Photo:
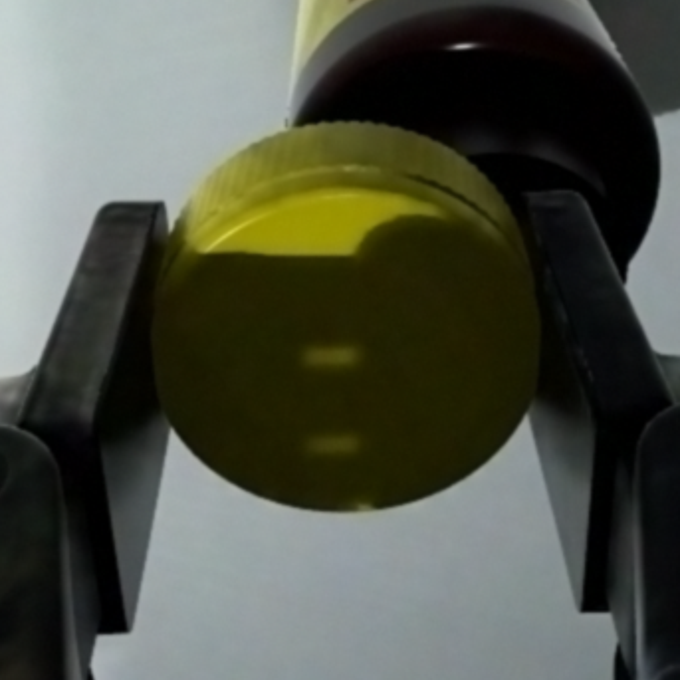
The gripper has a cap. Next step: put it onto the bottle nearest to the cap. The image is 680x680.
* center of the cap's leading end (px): x=346, y=284
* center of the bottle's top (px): x=490, y=274
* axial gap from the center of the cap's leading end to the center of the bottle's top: 5 mm
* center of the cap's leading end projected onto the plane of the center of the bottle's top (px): x=346, y=257

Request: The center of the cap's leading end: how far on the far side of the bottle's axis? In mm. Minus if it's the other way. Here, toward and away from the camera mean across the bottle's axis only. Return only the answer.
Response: -4

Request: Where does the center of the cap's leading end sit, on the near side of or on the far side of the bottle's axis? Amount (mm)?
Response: 4 mm to the near side

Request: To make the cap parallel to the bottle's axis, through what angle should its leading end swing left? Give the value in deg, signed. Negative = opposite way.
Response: -1

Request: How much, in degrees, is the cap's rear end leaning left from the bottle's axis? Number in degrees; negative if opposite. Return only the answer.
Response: -1

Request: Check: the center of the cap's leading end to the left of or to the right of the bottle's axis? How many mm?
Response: 16 mm left
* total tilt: 1 degree
